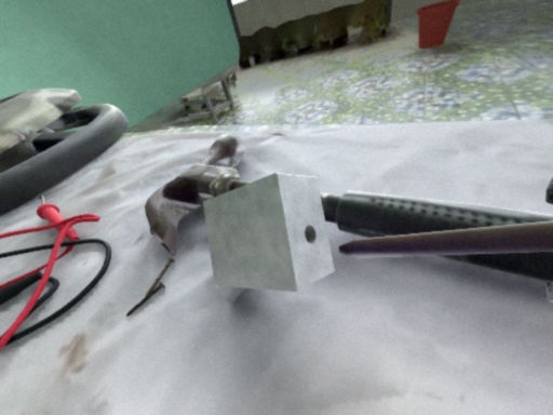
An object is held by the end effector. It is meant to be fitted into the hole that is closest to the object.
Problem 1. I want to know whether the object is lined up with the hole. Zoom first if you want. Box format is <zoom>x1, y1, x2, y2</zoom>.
<zoom>290, 190, 480, 380</zoom>
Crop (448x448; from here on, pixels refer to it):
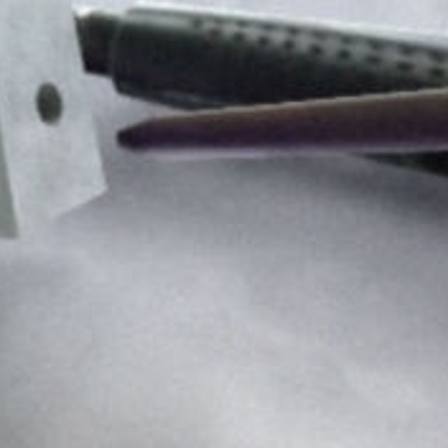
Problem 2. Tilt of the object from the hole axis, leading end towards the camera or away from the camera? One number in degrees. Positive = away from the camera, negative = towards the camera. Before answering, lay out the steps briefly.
Leading end at x=121, y=139
30 mm back along its center line: x=379, y=123
If it were straight, that would be at x=378, y=121
The difference has a component of 0.3 px towards the camera
At about 1.39 px/mm, that's 0.3 / 1.39 = 0.2 mm
Its tail end leans asin(0.2 / 30) = 0° that way
Answer: 0
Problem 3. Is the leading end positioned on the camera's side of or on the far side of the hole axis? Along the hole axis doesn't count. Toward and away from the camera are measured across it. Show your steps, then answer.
Leading end at x=121, y=139, hole at x=49, y=104
Gap along the axis ≈ 8.7 mm
Pushed straight in, it lands at x=70, y=143
Its miss has a component of 15.5 px away from the camera
Scale that way ≈ 3.73 px/mm
Offset = 15.5 / 3.73 = 4.2 mm
Answer: Far side
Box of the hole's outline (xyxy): [36, 82, 62, 126]
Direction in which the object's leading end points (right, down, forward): [-0.72, 0.18, 0.67]
